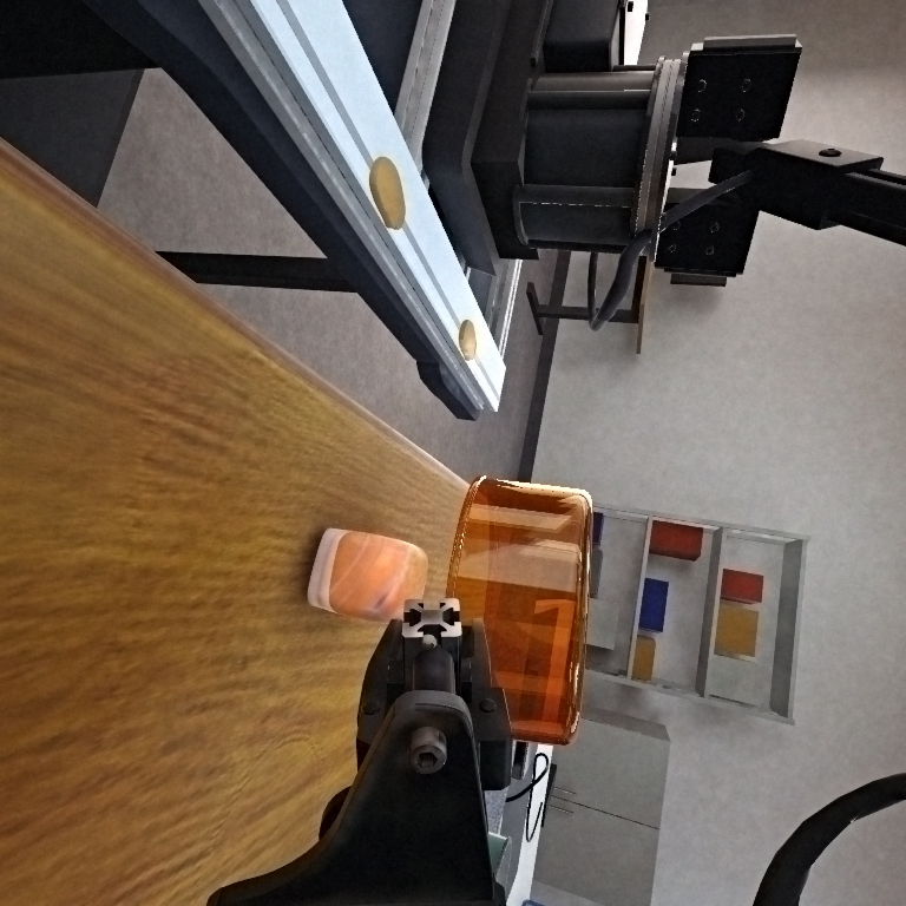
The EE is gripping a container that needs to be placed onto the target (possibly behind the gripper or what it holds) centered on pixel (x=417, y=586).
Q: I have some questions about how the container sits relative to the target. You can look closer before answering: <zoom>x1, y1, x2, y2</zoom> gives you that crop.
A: <zoom>330, 410, 740, 820</zoom>
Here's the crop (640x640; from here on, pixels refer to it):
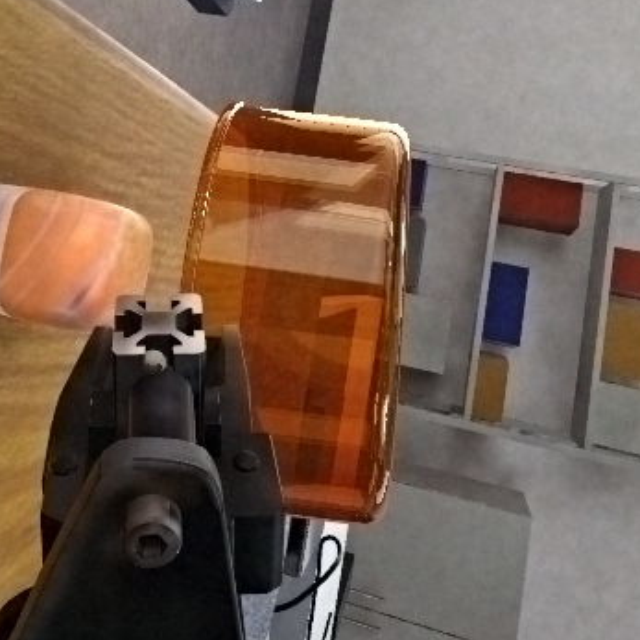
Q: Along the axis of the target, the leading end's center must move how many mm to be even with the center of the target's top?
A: 22.3 mm
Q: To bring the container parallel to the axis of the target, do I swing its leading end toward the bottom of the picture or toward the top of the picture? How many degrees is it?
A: Up, 5 degrees
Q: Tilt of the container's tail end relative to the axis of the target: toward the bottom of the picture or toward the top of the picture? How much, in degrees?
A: Up, 5 degrees
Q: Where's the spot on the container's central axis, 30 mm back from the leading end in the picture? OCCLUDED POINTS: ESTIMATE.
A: (356, 311)
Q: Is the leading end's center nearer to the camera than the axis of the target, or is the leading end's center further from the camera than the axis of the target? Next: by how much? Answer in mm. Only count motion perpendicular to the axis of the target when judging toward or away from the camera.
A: Nearer, 8.8 mm
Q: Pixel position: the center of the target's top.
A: (136, 275)
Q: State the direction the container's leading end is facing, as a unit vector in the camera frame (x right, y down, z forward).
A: [-0.98, -0.07, 0.21]
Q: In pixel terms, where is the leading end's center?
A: (217, 294)
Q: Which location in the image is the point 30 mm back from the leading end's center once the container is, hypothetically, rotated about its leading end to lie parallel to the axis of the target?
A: (353, 324)
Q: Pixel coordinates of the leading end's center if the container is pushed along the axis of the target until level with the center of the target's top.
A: (124, 273)
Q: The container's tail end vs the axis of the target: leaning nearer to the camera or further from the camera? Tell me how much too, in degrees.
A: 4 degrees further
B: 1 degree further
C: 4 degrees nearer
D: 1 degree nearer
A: A
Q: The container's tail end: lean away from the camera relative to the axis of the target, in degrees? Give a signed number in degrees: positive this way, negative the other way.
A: 4
